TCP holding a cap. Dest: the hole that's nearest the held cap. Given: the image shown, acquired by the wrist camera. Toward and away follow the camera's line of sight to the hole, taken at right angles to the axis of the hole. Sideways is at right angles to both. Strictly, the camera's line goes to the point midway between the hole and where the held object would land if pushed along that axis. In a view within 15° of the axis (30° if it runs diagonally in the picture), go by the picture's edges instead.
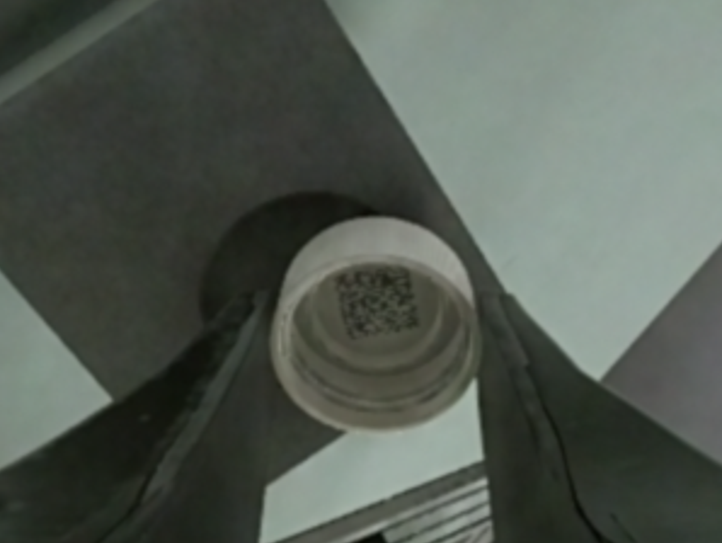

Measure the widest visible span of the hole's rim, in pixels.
215

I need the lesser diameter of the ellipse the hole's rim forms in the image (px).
191

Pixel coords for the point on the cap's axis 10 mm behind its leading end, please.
(375, 333)

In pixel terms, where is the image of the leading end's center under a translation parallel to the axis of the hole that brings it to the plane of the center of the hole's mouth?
(371, 287)

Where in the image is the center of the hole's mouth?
(307, 292)

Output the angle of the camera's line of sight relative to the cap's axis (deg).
30.0

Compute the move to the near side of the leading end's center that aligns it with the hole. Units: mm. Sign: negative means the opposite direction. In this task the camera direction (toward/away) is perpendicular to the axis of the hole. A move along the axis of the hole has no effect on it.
4

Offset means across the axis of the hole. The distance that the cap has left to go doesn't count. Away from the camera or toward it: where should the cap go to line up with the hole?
Toward it

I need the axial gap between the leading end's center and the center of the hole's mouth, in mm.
4

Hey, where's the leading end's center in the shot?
(377, 298)

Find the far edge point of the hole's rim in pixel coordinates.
(349, 375)
